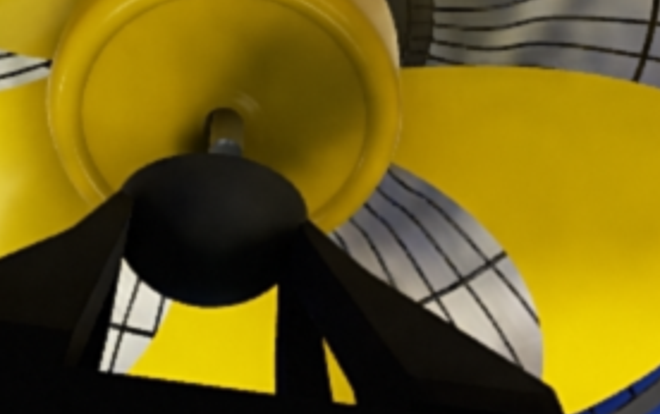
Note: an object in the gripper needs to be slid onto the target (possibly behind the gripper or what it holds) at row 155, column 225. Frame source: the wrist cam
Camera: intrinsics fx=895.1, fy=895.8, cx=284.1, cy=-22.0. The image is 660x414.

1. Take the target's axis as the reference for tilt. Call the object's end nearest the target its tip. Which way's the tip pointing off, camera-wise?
Toward the camera.
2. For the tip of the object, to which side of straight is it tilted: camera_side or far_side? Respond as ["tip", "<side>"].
["tip", "camera_side"]
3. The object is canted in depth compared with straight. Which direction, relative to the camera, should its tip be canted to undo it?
Away from the camera
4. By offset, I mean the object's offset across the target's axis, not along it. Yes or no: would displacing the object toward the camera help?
Yes
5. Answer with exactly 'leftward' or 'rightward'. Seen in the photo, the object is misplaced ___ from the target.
leftward
